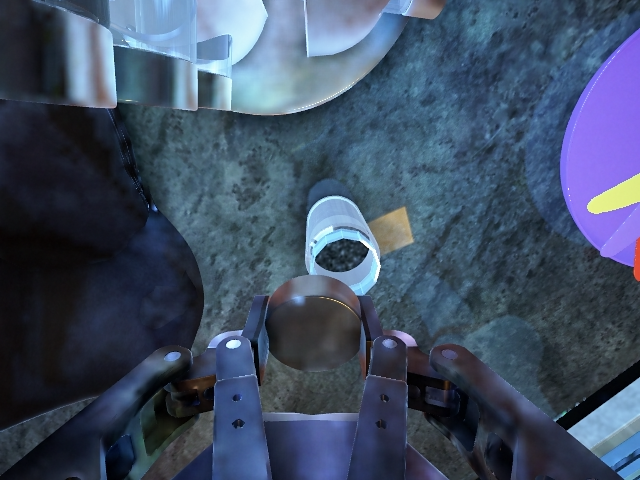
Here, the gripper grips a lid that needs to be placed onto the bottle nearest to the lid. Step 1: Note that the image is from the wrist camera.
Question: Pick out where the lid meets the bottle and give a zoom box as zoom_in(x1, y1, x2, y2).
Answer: zoom_in(160, 130, 410, 380)
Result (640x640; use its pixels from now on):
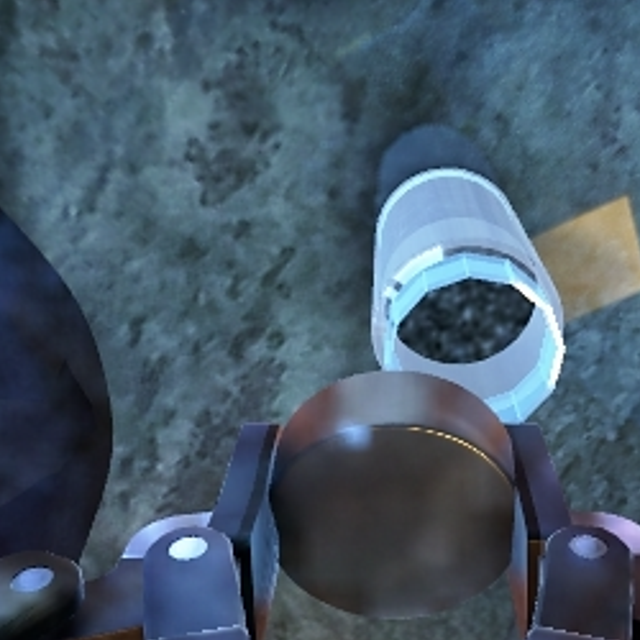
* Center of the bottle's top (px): (473, 356)
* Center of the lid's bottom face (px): (395, 468)
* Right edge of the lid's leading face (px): (514, 457)
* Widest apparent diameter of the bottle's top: 178 px
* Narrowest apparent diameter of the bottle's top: 162 px
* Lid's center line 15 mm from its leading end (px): (394, 527)
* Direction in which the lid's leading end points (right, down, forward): [-0.01, -0.46, 0.89]
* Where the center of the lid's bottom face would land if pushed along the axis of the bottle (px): (393, 400)
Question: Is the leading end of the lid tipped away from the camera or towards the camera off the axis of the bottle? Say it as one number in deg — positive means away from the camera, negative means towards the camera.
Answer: -8
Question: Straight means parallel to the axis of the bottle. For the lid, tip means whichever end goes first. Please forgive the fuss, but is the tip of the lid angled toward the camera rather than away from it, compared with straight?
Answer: Yes
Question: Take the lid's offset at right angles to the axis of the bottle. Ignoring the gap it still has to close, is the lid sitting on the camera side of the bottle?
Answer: No
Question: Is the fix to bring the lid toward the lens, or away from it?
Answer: Toward the lens, 7.9 mm.
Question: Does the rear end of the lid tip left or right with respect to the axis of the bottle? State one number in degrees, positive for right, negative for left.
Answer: -2
